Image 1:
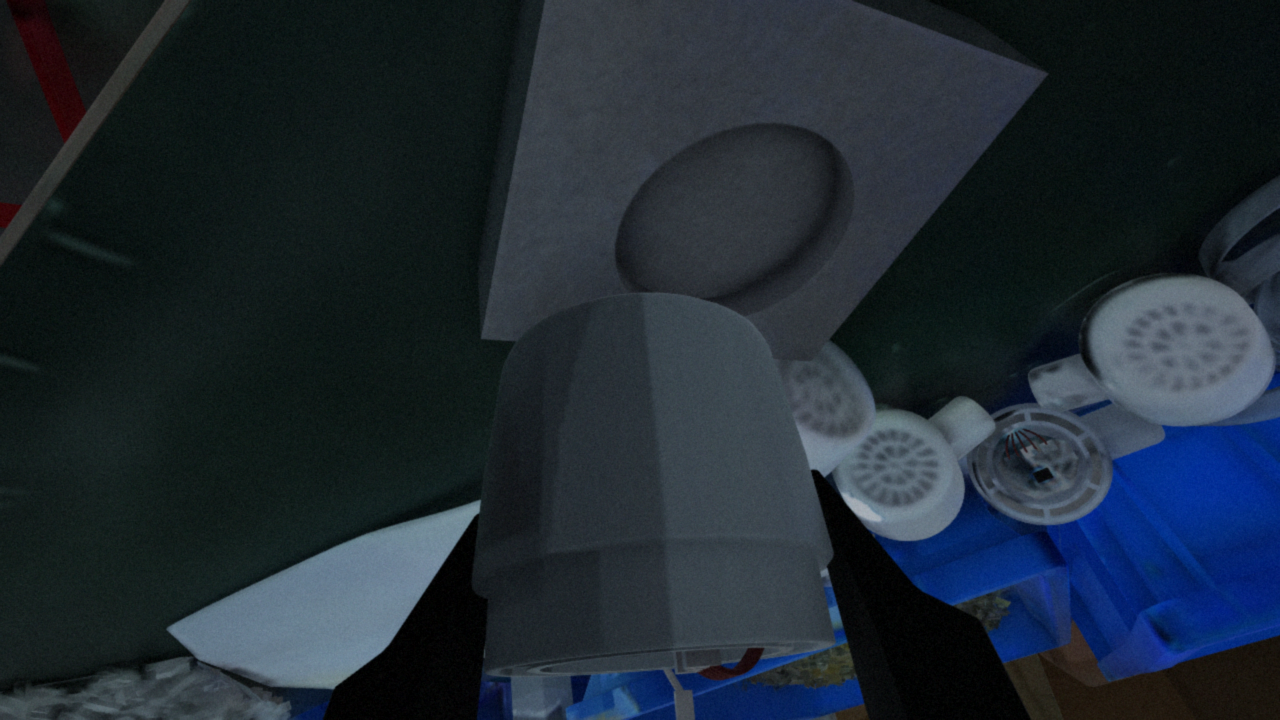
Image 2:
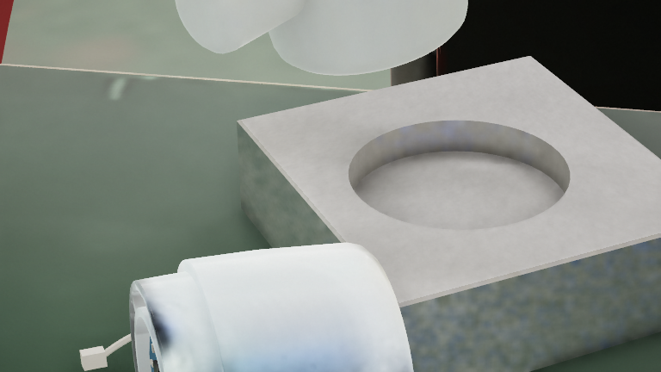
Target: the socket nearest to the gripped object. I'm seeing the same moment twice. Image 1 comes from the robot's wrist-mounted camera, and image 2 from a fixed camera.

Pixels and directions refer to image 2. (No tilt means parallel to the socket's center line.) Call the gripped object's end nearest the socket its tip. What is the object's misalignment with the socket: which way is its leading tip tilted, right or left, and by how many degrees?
Right, 11 degrees

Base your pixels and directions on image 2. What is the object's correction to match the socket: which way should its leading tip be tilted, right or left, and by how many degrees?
Left, 11 degrees

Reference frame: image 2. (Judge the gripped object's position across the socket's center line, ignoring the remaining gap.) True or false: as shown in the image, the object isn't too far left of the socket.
False

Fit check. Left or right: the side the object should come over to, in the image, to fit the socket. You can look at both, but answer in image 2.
Right

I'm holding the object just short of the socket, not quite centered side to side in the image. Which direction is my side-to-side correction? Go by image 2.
Rightward.

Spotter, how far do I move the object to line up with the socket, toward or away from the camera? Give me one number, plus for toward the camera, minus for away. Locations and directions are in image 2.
+20 mm
